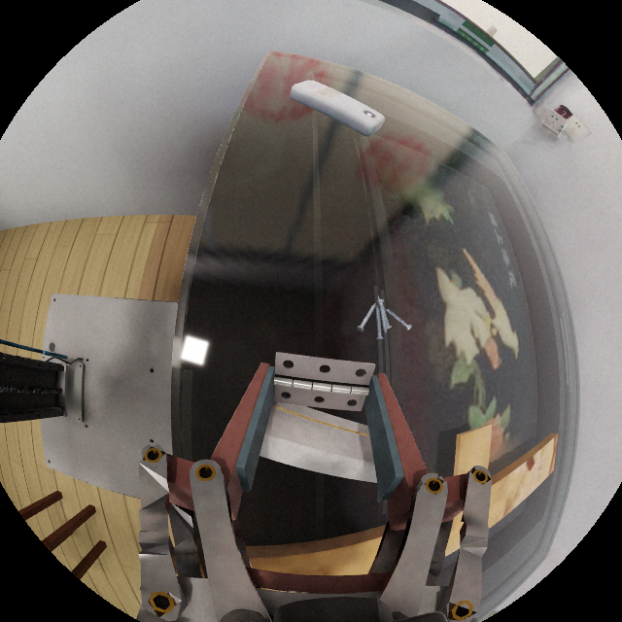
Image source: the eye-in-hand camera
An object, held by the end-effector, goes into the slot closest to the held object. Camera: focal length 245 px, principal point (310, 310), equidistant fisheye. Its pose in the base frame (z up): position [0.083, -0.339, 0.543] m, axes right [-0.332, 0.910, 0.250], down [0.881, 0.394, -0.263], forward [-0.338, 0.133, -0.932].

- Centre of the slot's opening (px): (323, 423)
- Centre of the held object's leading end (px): (317, 406)
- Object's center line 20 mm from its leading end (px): (322, 379)
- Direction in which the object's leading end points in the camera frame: [-0.11, 0.91, 0.39]
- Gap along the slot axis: 8.7 mm
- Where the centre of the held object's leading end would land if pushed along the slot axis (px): (311, 417)
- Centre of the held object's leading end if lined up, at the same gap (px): (330, 412)
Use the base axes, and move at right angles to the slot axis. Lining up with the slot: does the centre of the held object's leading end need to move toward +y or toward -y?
+y
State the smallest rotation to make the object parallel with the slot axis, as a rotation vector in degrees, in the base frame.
[-10, -10, -15]
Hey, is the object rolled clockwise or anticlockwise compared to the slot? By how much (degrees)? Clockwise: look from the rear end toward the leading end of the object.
Clockwise, 3 degrees
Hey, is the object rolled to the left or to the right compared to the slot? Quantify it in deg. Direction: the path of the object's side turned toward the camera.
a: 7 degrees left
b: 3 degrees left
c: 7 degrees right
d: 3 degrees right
b
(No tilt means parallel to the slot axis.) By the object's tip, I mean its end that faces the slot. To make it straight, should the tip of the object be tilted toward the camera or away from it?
The tip should be tilted 16° toward the camera.
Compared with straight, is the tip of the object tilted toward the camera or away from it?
The tip is tilted 16° away from the camera.
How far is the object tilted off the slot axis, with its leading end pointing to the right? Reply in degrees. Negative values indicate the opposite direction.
13
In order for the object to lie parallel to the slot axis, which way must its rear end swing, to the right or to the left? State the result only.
Right
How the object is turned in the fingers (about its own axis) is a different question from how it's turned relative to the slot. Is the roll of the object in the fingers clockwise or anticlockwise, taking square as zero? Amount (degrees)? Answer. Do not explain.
Clockwise, 1 degree
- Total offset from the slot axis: 7.9 mm
